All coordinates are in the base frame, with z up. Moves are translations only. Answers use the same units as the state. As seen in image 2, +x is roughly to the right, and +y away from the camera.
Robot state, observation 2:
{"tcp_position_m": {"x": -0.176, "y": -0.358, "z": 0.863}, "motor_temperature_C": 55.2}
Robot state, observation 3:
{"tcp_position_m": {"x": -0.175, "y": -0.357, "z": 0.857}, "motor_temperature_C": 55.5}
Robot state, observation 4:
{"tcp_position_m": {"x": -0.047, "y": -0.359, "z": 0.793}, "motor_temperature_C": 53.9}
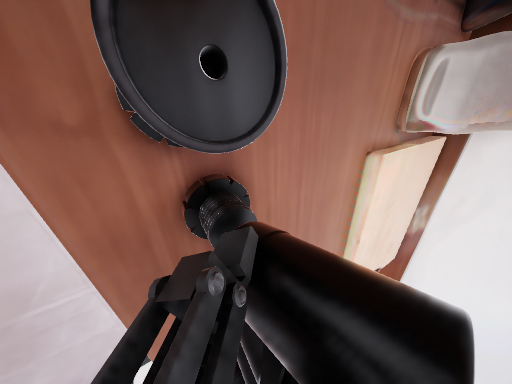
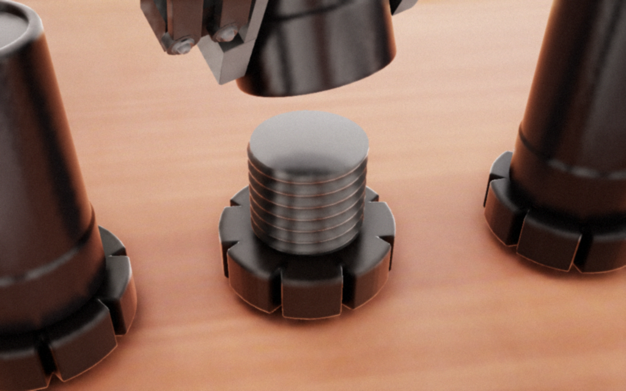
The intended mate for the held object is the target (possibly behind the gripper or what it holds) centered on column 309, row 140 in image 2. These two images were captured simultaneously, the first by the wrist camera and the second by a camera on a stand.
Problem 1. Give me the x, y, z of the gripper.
{"x": -0.047, "y": -0.359, "z": 0.793}

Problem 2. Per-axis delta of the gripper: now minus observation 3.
{"x": 0.128, "y": -0.002, "z": -0.064}
